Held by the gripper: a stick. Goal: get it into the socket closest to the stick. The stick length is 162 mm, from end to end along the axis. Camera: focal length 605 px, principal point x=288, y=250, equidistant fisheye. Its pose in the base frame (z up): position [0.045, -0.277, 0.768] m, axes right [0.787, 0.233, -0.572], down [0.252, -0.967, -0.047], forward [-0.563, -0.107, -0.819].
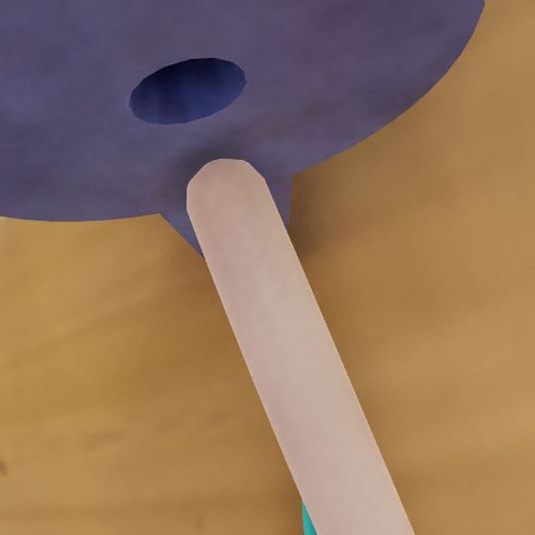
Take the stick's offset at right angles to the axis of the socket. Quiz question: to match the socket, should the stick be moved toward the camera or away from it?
Toward it

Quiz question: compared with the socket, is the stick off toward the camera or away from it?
Away from it

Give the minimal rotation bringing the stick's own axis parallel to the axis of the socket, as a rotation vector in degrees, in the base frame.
[-4, -3, -5]

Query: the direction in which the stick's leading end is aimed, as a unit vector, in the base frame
[-0.66, 0.75, 0.08]

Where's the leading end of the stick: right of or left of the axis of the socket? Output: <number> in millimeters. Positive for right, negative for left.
1

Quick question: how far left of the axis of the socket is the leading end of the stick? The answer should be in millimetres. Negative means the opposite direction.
-1

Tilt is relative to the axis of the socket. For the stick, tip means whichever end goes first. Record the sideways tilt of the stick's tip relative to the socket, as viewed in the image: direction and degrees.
Left, 7°

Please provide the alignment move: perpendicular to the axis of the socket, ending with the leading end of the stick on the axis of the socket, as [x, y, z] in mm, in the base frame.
[4.1, 3.0, 7.7]
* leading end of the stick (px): x=214, y=166
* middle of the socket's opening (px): x=188, y=93
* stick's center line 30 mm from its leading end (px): x=343, y=473
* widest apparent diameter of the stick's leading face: 68 px
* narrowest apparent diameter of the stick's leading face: 27 px
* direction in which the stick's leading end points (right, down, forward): [-0.39, -0.89, 0.23]
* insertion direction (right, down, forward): [-0.28, -0.93, 0.25]
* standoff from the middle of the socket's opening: 3 mm
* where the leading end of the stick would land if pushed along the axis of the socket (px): x=207, y=139
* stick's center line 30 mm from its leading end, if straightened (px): x=304, y=487
